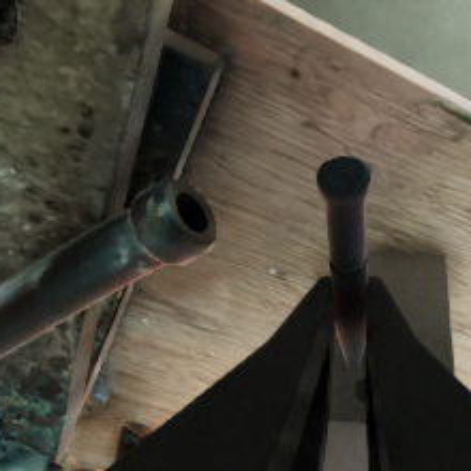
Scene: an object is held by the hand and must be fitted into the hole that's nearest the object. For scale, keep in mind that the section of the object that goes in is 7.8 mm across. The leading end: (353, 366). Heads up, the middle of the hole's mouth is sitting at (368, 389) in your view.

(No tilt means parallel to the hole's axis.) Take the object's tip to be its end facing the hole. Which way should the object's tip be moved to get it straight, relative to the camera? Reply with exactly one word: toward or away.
toward
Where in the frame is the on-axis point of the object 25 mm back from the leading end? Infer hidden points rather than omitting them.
(351, 323)
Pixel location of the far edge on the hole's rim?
(368, 376)
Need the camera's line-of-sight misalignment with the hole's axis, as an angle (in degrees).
40
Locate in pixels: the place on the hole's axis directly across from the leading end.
(369, 365)
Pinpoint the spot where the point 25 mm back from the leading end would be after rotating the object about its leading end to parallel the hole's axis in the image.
(353, 295)
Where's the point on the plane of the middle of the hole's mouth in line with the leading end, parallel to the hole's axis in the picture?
(353, 390)
